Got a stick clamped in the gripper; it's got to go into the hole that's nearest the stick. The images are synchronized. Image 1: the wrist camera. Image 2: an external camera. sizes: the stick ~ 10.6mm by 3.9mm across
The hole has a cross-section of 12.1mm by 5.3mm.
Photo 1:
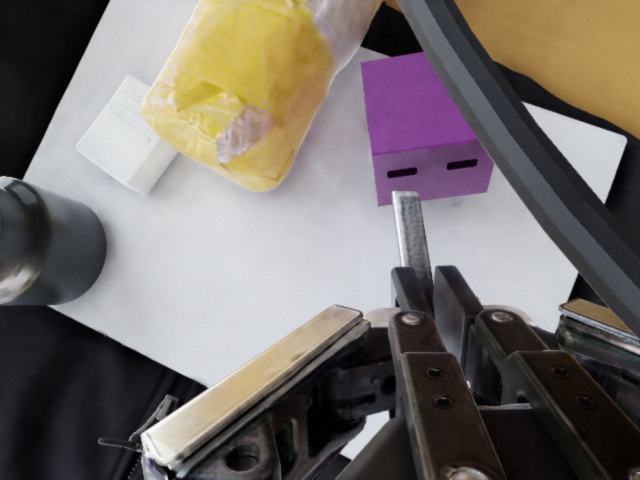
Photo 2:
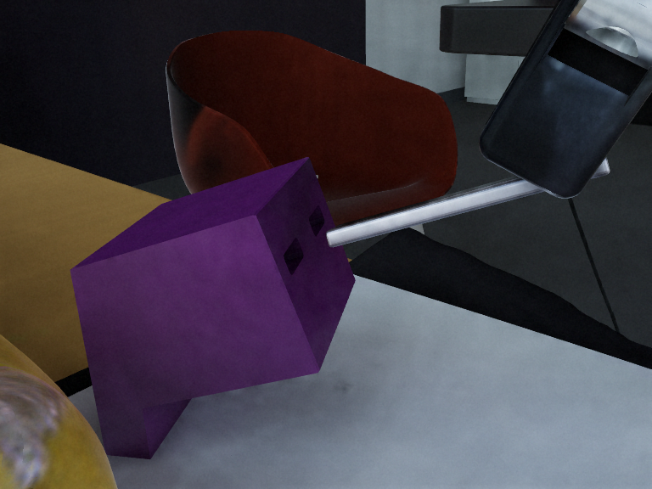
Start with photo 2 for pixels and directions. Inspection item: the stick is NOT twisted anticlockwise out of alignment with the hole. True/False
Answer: True
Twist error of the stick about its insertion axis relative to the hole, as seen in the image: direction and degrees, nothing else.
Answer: clockwise 13°
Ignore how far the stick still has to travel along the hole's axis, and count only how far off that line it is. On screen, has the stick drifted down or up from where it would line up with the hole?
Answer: Up
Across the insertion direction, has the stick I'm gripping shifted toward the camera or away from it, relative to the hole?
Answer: It has shifted toward the camera.
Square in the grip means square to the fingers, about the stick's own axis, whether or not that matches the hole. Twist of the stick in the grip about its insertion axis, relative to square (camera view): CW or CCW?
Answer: CW
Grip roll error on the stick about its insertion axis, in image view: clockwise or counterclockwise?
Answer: clockwise
